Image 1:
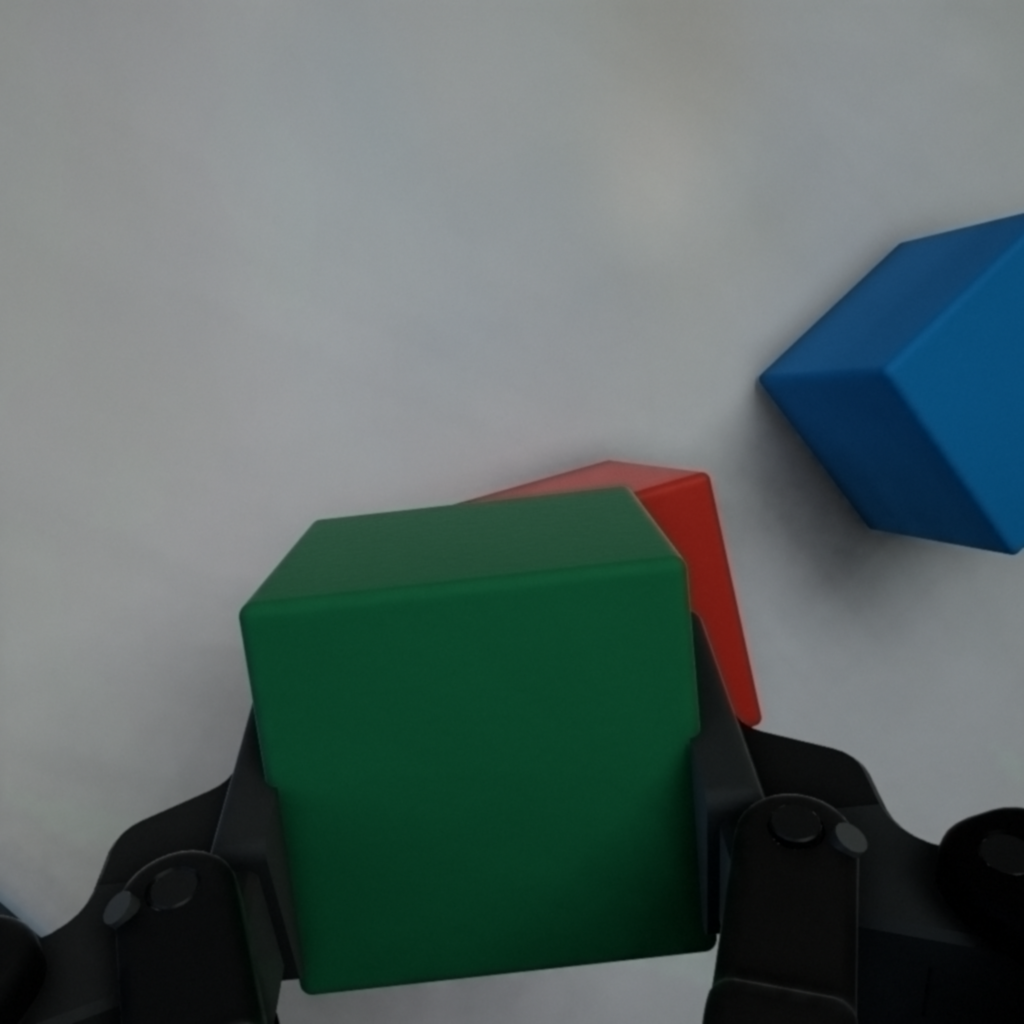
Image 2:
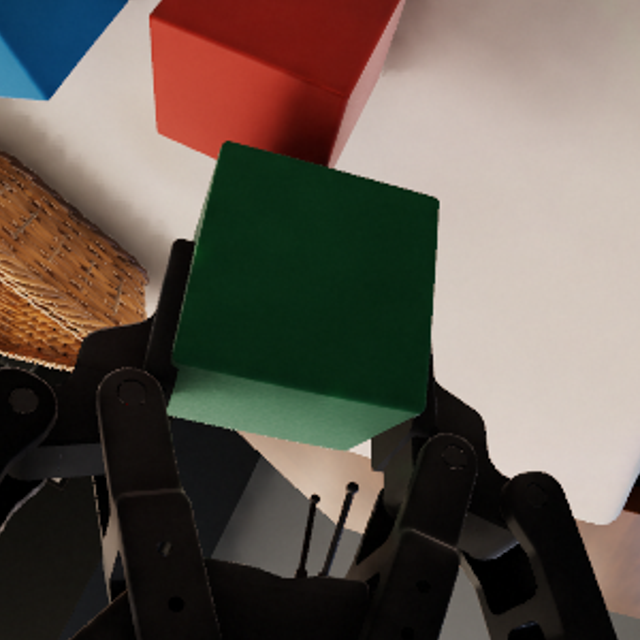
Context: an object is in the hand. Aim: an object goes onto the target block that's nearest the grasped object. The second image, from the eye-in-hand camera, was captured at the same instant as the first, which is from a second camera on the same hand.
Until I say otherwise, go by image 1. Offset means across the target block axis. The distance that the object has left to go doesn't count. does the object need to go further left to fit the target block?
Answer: no

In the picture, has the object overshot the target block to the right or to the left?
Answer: It has overshot to the left.

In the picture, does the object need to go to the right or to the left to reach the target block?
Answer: It needs to go to the right.

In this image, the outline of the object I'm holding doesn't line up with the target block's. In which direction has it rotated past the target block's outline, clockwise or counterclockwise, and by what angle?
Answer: Clockwise, 7°.

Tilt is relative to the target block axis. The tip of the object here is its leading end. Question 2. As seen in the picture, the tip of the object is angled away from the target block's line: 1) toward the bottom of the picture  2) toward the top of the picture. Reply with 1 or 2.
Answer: 2

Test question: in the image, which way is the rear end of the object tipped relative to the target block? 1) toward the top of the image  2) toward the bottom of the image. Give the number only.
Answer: 2

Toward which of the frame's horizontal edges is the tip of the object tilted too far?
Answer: Toward the top edge

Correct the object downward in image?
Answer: Yes

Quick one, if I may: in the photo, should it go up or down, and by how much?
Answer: Down, 2.8 mm

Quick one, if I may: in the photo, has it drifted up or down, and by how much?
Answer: Up, 2.8 mm

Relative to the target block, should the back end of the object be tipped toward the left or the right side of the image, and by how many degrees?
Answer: Toward the right side, 15 degrees
